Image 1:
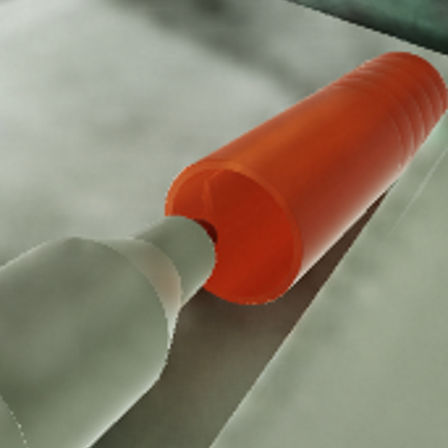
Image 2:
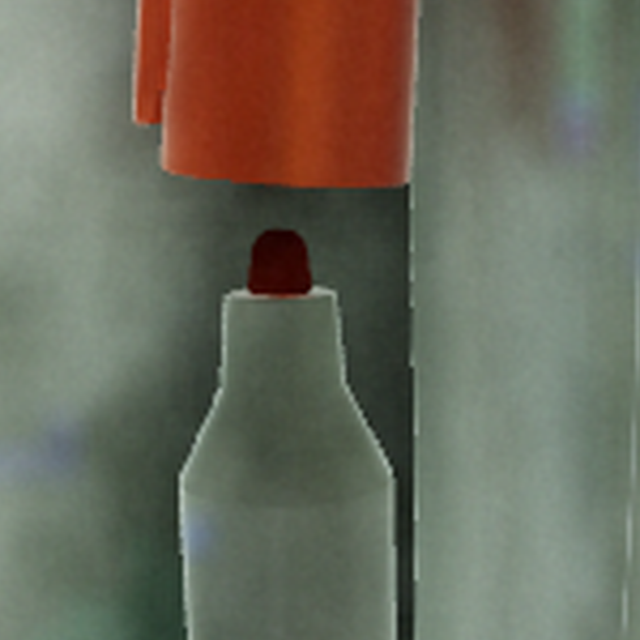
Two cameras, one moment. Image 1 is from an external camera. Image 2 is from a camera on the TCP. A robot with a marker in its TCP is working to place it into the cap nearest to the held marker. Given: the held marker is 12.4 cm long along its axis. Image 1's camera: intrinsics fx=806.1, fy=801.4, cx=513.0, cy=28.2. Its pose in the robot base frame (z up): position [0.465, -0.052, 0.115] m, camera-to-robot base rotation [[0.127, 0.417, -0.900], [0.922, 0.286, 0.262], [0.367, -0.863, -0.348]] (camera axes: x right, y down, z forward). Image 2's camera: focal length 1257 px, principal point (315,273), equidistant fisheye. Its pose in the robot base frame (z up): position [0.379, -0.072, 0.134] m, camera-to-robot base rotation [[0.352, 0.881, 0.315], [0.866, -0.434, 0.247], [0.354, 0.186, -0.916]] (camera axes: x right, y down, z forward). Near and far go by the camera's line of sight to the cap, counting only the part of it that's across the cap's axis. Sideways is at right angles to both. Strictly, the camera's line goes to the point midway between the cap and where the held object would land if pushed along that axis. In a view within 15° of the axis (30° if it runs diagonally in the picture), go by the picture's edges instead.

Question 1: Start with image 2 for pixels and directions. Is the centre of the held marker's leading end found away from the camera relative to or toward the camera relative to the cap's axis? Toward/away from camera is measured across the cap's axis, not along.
Toward

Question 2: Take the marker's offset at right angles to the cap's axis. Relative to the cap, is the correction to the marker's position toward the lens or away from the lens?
Away from the lens

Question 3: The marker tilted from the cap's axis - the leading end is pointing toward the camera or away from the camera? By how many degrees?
Away, 4°

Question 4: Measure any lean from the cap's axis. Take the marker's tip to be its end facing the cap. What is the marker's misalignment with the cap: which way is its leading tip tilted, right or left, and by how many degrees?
Left, 5 degrees
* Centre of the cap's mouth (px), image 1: (231,233)
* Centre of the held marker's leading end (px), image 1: (206,231)
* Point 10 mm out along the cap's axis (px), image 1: (161,287)
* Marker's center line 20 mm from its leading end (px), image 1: (47,351)
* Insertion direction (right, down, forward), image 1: [0.28, -0.24, 0.93]
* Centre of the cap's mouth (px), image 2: (285,173)
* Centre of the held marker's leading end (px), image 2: (278,229)
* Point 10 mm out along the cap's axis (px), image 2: (277,326)
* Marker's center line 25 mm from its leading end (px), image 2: (289,606)
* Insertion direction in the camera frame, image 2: [0.06, -0.98, -0.16]
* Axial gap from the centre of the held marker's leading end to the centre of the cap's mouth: 3.3 mm
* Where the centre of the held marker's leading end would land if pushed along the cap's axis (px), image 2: (281,176)
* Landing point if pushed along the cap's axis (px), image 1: (228,215)
